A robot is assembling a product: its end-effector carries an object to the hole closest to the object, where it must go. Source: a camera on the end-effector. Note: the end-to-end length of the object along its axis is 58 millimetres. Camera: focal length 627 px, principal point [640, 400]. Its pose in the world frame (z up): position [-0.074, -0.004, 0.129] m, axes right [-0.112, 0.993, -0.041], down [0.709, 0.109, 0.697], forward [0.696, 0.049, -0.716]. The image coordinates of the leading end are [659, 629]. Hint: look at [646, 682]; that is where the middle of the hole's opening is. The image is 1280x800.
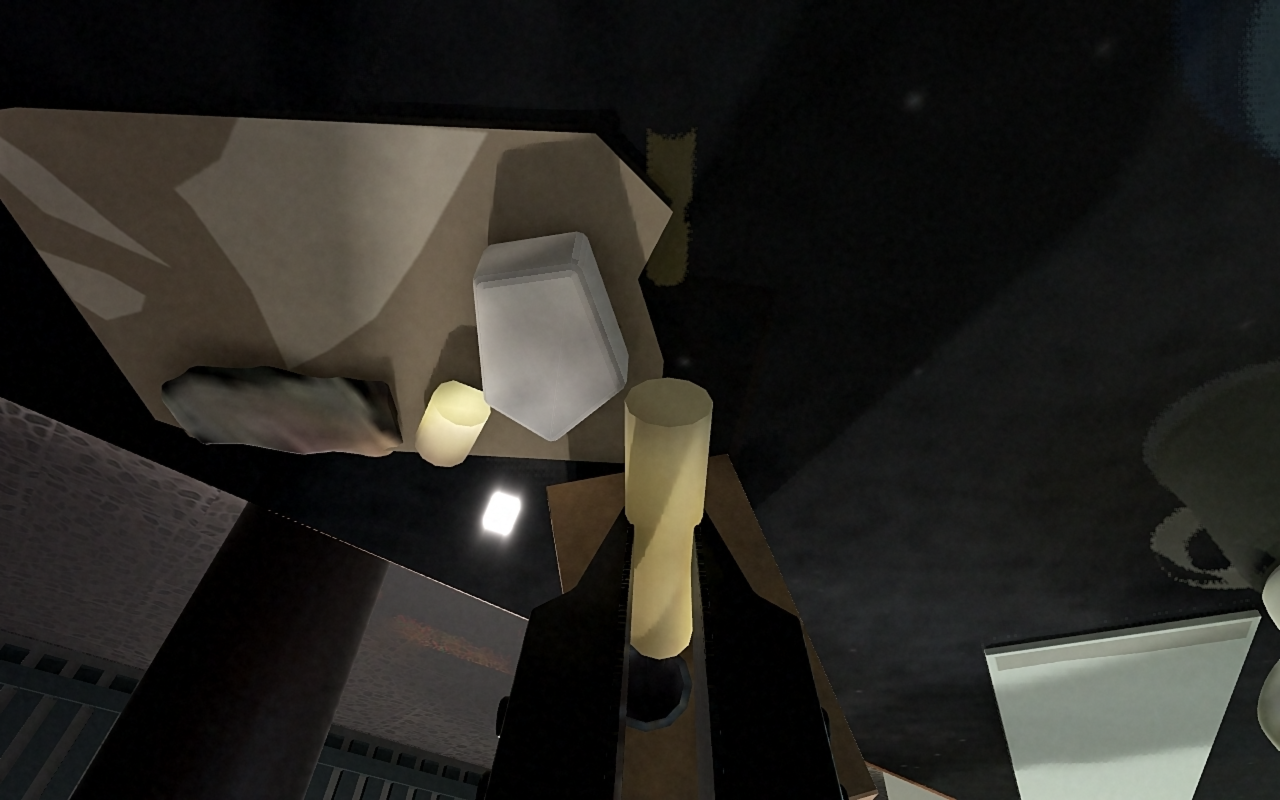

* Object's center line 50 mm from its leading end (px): [667, 441]
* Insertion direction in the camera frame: [-0.01, 0.72, 0.70]
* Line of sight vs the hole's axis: 21 degrees
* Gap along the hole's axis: 20.9 mm
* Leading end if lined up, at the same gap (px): [648, 642]
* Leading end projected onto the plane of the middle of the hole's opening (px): [656, 670]

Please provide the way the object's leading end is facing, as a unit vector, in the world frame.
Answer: [0.98, 0.11, 0.18]

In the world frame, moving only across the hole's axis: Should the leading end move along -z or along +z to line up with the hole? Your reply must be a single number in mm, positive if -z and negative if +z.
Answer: -2.9

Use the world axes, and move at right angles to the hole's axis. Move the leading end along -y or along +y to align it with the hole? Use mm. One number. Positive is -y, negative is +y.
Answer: 2.2

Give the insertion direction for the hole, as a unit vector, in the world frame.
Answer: [0.99, 0.10, 0.00]

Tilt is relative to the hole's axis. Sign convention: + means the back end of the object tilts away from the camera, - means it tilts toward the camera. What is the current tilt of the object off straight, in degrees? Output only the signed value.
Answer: +10

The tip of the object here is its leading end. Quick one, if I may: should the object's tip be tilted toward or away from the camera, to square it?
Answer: Away

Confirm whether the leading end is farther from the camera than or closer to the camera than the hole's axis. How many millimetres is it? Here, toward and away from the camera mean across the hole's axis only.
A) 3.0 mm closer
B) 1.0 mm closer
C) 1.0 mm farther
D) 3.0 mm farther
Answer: D

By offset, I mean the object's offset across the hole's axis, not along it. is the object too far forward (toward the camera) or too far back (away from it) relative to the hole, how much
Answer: too far back, 3.0 mm

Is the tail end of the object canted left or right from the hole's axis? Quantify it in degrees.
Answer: Left, 1 degree
